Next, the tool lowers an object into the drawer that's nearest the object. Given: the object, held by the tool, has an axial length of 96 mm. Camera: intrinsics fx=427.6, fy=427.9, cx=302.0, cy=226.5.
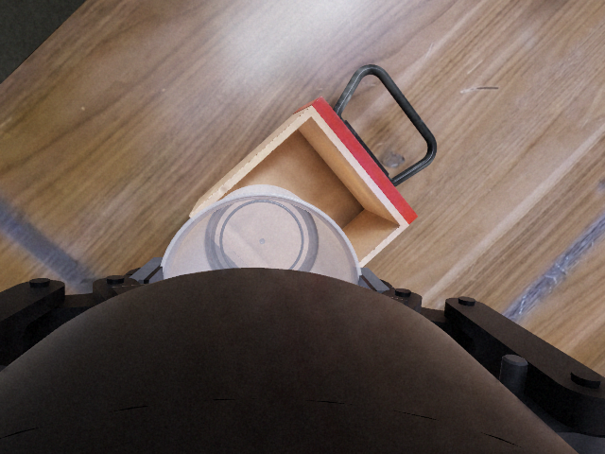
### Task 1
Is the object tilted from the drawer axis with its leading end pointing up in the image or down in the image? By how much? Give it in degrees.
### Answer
down, 1 degree

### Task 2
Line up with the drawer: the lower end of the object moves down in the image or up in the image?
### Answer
up

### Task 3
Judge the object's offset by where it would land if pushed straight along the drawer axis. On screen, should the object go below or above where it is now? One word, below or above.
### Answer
above

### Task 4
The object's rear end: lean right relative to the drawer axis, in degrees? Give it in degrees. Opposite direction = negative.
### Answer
-4

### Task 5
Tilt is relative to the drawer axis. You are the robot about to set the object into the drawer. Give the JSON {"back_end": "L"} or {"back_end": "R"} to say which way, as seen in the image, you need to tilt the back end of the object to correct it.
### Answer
{"back_end": "R"}

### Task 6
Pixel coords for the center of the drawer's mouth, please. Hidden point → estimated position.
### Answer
[304, 221]

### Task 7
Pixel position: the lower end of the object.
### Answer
[262, 241]

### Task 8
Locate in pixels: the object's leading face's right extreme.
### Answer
[312, 239]

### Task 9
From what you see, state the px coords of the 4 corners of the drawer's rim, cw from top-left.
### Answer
[199, 216], [311, 115], [401, 225], [298, 318]

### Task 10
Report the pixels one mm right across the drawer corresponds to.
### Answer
1.4

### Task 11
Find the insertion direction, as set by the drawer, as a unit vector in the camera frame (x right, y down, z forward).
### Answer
[-0.16, -0.18, 0.97]

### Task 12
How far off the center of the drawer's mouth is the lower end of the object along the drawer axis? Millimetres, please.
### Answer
Unclear when looking along the axis: about 36 to 68 mm. A side view would help.

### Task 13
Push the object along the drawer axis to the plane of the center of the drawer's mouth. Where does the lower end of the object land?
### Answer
[257, 226]
